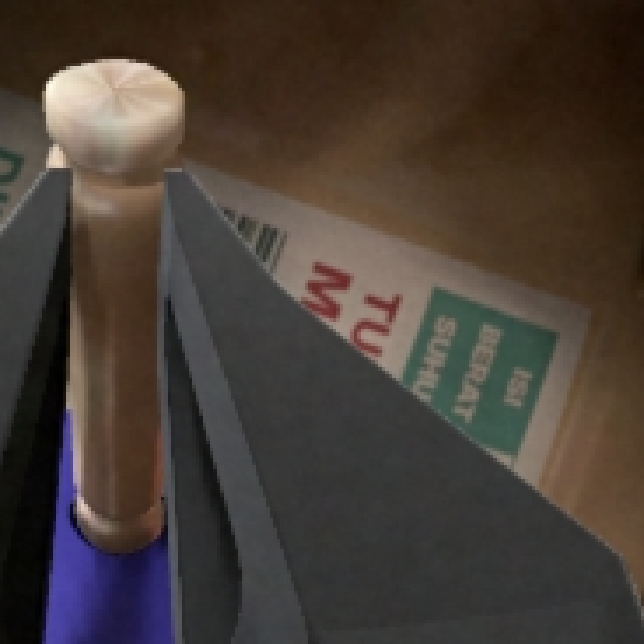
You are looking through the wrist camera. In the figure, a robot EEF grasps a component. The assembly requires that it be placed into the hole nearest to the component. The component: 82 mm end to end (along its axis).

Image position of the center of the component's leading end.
(119, 520)
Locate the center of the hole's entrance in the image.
(115, 519)
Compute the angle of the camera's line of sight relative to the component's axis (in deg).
36 degrees
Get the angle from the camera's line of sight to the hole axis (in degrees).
42 degrees
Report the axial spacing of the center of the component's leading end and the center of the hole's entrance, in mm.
3.0 mm
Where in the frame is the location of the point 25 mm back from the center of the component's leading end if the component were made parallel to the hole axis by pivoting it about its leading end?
(137, 412)
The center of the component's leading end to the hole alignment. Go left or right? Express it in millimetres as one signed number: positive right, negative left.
-0.7
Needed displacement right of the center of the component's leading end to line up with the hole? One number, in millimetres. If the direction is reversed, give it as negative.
-0.7
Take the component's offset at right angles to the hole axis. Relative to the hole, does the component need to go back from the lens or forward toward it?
Back from the lens, 2.7 mm.
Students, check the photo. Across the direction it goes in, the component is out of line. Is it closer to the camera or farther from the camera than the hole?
Closer
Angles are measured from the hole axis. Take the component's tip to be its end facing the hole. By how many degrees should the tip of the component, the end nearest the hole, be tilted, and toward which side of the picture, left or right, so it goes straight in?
6° to the left
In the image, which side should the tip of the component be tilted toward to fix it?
Left
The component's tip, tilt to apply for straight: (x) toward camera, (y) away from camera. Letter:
x
